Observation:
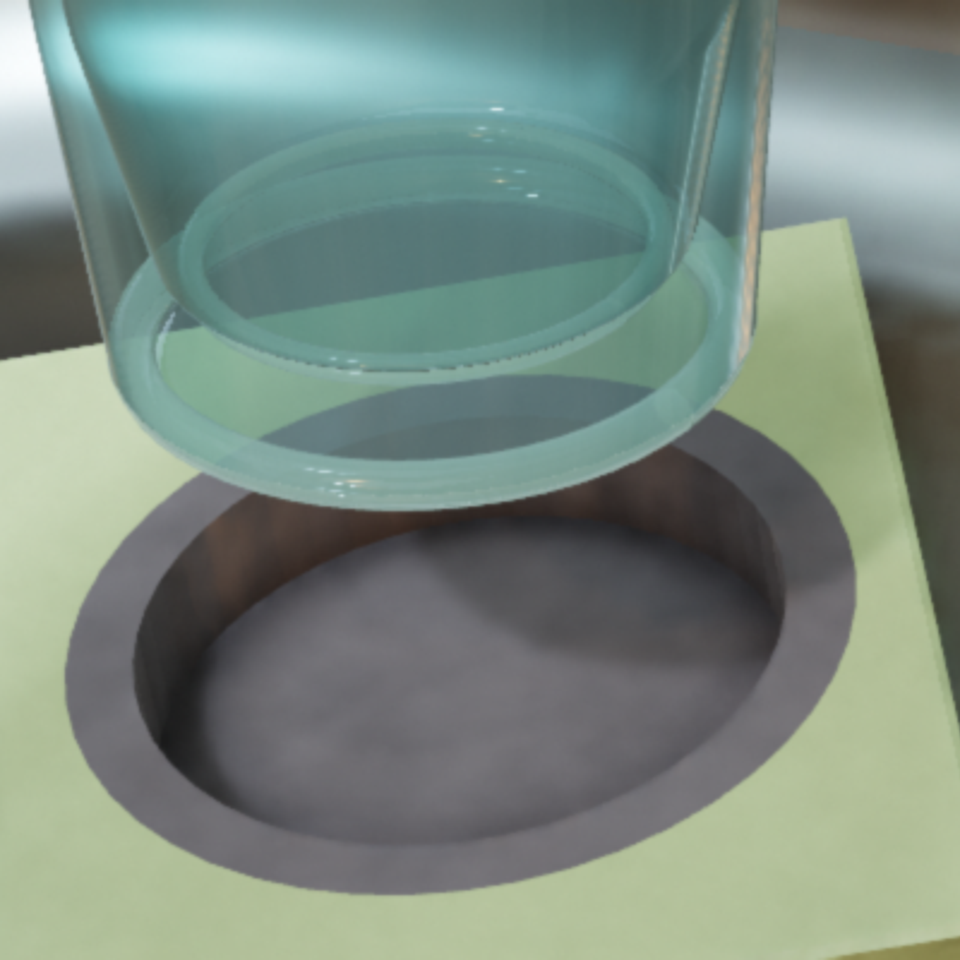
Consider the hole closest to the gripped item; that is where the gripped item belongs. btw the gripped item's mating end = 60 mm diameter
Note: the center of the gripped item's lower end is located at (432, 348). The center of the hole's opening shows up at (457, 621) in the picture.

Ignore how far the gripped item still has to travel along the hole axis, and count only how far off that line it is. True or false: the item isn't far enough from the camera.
True
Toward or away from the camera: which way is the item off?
Toward the camera
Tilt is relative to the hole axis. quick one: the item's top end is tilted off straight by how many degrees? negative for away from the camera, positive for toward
-6°
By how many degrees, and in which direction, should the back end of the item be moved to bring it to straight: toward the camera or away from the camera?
6°, toward the camera
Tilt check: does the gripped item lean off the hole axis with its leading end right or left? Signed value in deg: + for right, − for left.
-6
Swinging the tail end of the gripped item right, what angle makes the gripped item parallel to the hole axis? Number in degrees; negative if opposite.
-6
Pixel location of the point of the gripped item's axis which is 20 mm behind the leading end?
(418, 153)
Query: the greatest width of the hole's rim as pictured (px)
659
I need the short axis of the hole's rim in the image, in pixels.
416
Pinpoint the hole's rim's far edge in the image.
(419, 425)
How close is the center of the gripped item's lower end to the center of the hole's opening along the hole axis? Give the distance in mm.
34.4 mm
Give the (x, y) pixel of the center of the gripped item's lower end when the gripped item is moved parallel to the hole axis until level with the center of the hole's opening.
(489, 639)
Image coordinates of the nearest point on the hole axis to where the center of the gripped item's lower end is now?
(399, 331)
